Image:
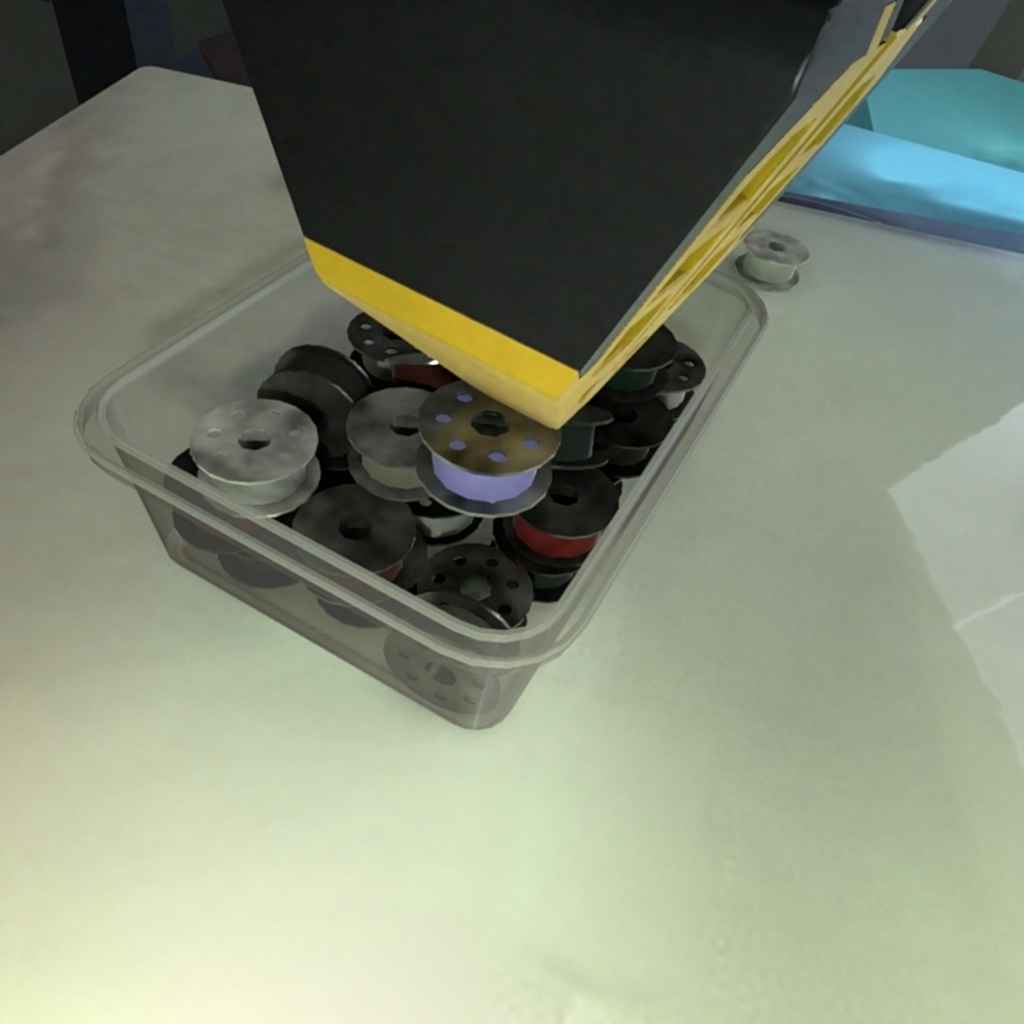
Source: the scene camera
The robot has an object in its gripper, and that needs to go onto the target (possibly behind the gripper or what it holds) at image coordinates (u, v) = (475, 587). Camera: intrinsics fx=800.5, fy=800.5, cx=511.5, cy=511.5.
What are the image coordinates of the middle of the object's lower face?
(484, 467)
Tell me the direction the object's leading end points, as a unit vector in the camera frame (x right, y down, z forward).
[-0.13, 0.68, 0.72]
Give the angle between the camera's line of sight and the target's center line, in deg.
37.4
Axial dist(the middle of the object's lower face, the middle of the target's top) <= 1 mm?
No
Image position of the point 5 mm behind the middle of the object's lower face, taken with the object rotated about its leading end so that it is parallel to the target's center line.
(487, 443)
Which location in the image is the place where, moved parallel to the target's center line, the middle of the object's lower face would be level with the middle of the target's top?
(468, 583)
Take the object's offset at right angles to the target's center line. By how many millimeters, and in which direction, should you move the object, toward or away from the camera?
0.7 mm toward the camera
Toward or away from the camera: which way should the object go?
Toward the camera
